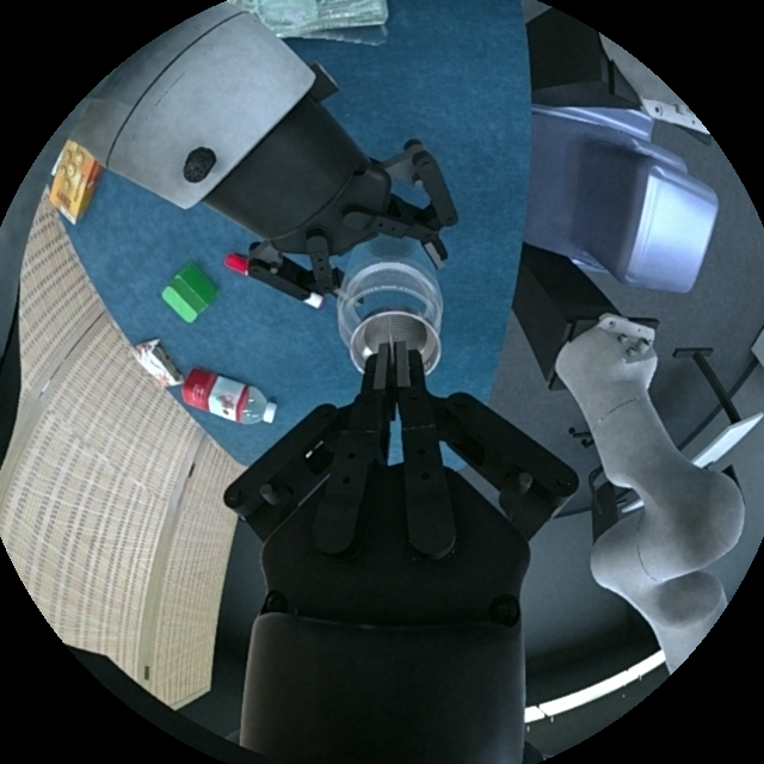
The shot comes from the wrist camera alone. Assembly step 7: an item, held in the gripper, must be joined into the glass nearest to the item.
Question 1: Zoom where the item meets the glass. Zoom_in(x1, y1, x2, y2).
zoom_in(300, 230, 490, 420)
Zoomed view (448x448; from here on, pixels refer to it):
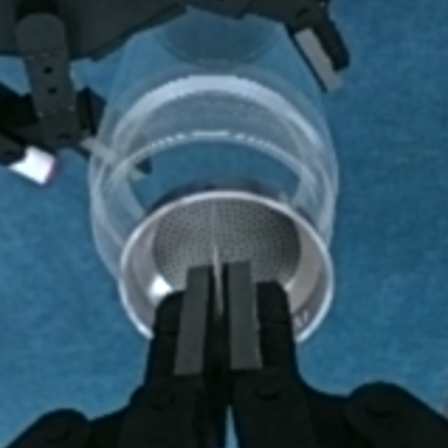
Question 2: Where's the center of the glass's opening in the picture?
(211, 234)
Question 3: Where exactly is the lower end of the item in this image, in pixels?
(226, 252)
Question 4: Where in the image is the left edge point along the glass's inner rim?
(103, 233)
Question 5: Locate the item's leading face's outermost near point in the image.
(228, 178)
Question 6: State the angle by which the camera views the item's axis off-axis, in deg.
34.0°
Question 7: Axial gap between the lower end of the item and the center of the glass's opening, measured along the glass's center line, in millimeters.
4 mm
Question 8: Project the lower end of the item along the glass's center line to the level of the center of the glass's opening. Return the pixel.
(226, 241)
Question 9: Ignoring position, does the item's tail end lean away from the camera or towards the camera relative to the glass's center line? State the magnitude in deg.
towards, 5.8°
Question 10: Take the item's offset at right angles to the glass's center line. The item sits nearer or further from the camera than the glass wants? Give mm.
Further, 2 mm.
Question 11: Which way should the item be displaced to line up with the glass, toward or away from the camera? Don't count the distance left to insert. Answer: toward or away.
toward
